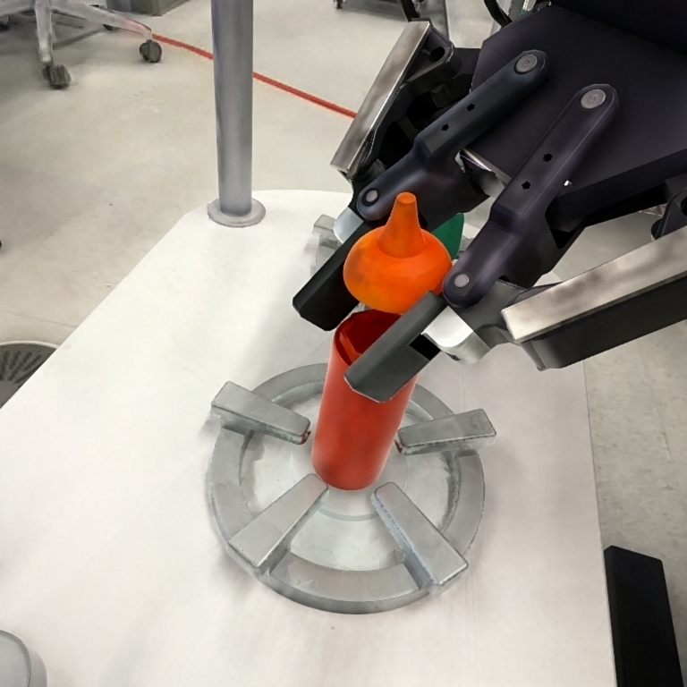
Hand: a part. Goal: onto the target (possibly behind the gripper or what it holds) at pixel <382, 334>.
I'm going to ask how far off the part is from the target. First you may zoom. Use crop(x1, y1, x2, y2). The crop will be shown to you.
crop(240, 150, 520, 430)
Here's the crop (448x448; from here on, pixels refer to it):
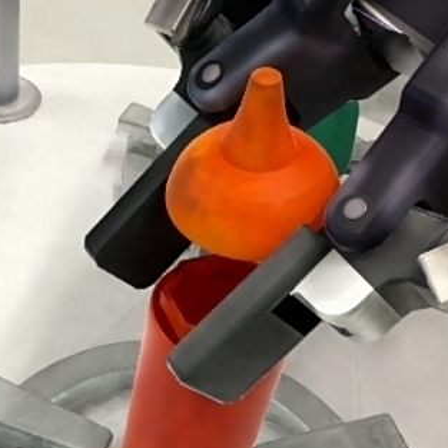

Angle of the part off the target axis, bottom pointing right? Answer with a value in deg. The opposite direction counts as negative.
7

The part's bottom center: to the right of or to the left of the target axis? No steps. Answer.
Right

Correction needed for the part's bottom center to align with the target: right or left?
Left

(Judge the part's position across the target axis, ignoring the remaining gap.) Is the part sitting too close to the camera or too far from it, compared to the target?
Too close

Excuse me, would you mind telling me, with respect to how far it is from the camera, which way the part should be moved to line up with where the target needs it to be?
Farther from the camera

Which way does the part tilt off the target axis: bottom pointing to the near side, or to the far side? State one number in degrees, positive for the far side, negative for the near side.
5

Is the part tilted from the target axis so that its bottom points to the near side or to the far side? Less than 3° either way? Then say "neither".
Far side

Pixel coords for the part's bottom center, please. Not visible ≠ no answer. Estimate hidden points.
[253, 199]

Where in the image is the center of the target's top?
[227, 295]

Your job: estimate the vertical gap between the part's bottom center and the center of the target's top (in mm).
28.4

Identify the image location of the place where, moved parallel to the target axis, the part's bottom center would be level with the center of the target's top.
[231, 300]

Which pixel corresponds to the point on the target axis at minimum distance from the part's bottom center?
[249, 193]
